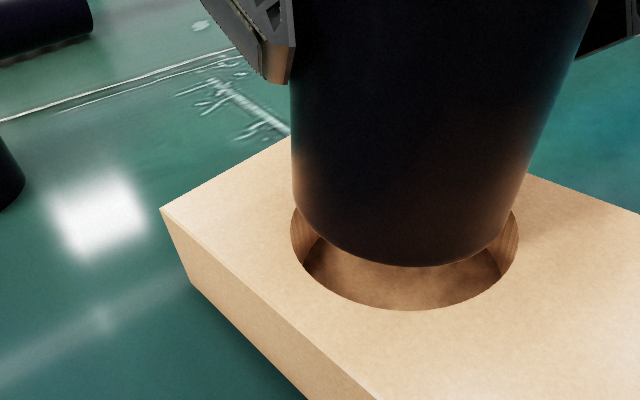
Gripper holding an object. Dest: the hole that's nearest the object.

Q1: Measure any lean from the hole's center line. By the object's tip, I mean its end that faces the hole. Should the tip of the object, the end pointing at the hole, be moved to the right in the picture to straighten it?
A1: Yes
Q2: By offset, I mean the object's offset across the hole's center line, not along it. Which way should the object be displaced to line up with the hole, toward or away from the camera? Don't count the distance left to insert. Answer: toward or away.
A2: toward
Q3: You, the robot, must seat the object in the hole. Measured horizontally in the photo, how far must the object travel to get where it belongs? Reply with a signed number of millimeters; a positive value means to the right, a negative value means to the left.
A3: +1 mm
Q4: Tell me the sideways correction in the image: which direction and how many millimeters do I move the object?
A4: Right, 1 mm
